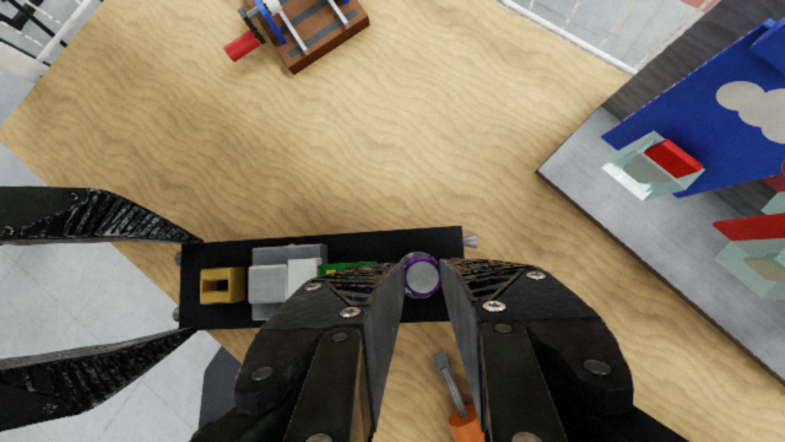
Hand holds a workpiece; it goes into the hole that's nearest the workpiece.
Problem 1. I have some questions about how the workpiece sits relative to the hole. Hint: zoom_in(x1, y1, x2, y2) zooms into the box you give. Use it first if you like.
zoom_in(340, 210, 470, 340)
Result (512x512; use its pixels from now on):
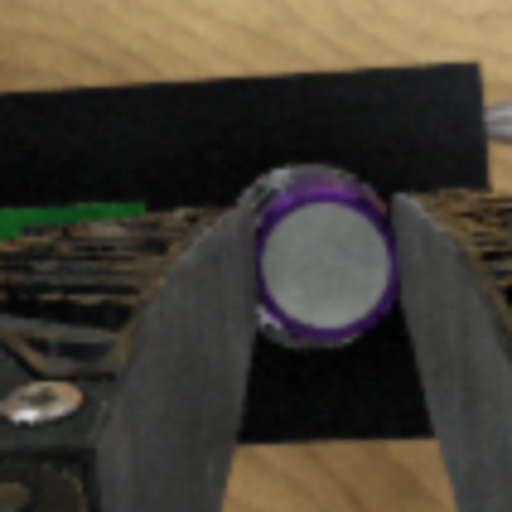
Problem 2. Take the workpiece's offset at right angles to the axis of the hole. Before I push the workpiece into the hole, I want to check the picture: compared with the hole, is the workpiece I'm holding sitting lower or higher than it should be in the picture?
higher
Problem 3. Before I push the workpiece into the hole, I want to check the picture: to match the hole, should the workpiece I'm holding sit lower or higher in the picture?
lower
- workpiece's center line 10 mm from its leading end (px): (325, 265)
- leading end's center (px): (325, 245)
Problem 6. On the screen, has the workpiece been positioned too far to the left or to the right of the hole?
It has been positioned too far to the right.
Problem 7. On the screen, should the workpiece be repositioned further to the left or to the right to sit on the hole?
It should be repositioned further to the left.
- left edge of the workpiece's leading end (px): (253, 245)
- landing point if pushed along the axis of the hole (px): (325, 244)
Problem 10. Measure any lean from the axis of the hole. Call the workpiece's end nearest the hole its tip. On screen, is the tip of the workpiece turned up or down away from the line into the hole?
up
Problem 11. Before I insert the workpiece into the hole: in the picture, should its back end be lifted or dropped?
Lifted
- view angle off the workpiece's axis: 13.1°
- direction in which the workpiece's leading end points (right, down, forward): [0.10, -0.06, 0.99]
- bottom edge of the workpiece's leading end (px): (326, 317)
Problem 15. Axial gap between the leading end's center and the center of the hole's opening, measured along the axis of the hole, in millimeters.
Can't tell exactly when looking along the axis: about 0 to 6 mm. A look from the side would settle it.
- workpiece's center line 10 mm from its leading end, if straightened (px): (325, 249)
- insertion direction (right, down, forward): [0.10, 0.12, 0.99]
